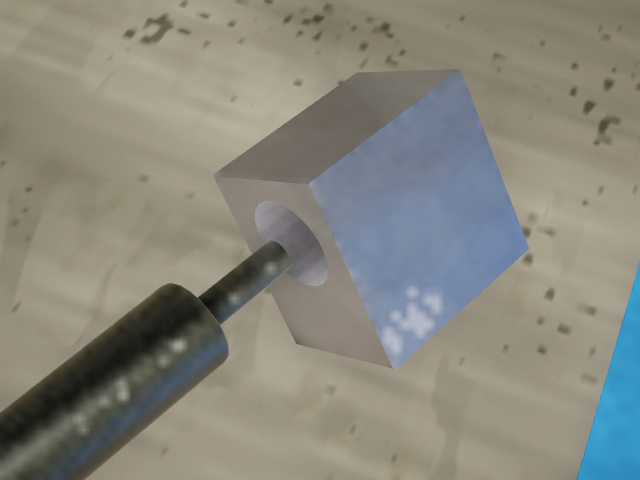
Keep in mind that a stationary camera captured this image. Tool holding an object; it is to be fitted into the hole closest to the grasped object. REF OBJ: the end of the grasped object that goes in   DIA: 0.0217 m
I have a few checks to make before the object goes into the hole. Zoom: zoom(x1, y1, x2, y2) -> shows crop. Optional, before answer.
zoom(0, 110, 370, 480)
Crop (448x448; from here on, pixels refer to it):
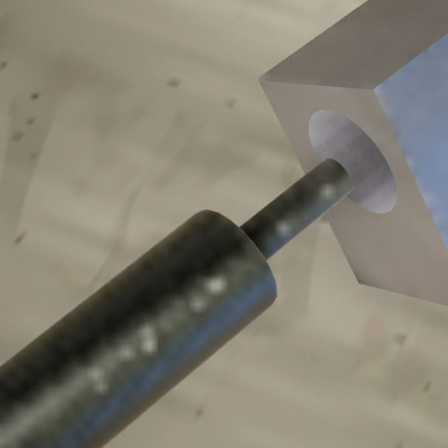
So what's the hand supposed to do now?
Tilt the object's tail end 3.5° toward the camera, pivoting on its leading end. Then slide it straight in.
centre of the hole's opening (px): (352, 162)
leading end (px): (339, 174)
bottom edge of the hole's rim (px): (390, 211)
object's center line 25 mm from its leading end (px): (242, 252)
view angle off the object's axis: 66.9°
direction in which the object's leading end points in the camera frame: [0.70, -0.57, 0.42]
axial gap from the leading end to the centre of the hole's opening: 3.7 mm
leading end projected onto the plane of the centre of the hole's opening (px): (352, 163)
